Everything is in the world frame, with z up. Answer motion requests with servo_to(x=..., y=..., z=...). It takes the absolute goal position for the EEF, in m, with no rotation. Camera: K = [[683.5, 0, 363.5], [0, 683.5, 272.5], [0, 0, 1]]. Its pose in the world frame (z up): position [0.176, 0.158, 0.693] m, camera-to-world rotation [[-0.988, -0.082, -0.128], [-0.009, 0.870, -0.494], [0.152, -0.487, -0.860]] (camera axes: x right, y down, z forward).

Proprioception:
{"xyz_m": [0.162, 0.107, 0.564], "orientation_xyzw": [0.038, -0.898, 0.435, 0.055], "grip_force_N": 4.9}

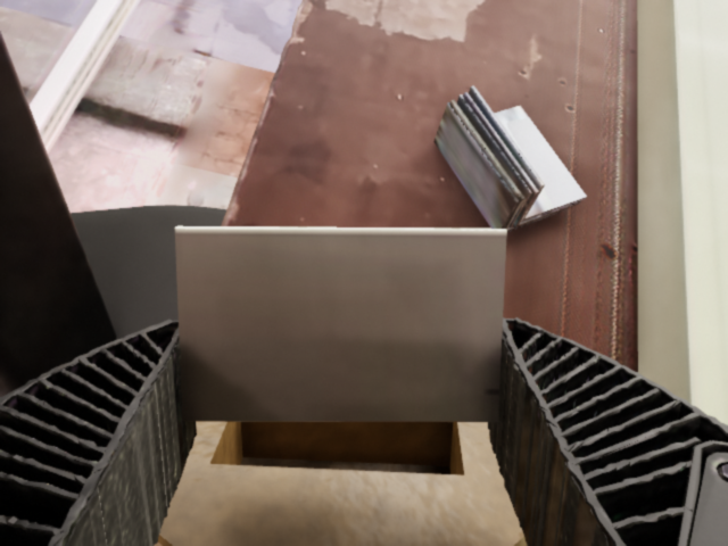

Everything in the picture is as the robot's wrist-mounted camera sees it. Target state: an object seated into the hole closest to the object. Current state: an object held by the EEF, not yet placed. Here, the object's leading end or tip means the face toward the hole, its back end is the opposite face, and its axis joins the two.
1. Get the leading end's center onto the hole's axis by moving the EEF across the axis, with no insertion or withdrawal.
servo_to(x=0.160, y=0.085, z=0.547)
